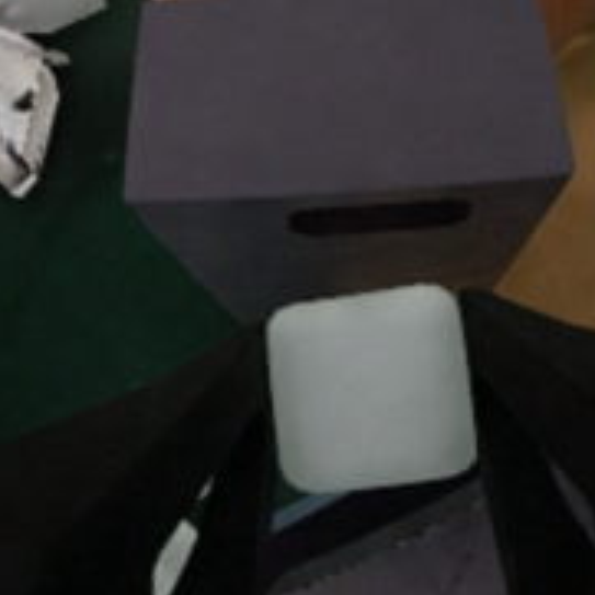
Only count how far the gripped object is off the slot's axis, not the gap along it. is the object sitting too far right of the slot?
no
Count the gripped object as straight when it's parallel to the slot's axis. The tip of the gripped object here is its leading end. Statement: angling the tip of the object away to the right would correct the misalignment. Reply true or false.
true
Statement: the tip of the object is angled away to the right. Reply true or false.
false
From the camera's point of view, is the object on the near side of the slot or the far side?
The near side.
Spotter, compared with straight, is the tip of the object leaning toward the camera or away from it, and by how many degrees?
Toward the camera, 3°
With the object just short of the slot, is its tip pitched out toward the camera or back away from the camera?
Out toward the camera
